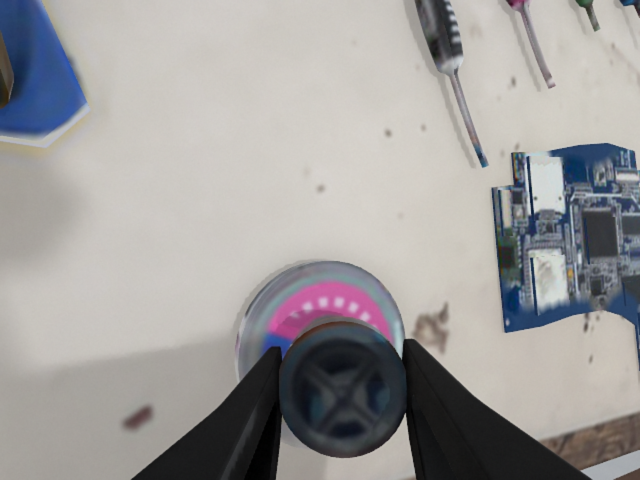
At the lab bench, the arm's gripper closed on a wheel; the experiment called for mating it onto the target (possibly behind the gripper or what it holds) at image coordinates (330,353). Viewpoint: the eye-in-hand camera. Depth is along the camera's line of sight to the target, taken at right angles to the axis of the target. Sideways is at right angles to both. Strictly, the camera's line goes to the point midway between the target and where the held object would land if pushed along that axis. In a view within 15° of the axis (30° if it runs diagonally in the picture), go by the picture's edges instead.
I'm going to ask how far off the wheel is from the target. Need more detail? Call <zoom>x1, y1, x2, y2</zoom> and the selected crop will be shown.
<zoom>120, 120, 480, 480</zoom>
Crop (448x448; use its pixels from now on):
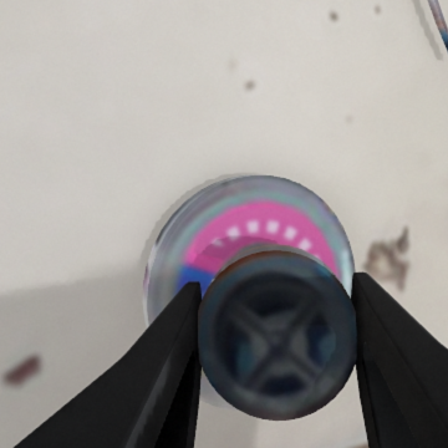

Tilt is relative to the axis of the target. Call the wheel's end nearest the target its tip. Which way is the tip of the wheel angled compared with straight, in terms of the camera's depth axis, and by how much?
Away from the camera, 19.9°

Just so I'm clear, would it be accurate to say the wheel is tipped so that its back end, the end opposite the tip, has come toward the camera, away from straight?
Yes

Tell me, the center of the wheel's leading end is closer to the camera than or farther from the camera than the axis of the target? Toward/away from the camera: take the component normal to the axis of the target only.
Farther

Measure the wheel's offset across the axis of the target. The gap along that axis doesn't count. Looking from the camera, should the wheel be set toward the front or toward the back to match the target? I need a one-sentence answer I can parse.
It should be set toward the front.

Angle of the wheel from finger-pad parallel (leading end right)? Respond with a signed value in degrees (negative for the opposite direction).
0.1

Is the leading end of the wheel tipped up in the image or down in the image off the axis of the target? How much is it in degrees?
Up, 13.1°

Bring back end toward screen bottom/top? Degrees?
Toward screen top, 13.1°

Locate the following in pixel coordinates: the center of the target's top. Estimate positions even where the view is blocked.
(261, 290)

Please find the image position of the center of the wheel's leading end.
(276, 322)

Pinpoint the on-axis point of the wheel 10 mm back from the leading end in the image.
(276, 336)

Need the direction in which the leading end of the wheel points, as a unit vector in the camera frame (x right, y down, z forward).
[0.04, 0.04, 1.00]

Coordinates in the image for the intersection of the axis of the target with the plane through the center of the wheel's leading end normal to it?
(274, 298)

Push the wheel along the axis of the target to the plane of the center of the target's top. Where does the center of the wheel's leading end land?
(262, 313)
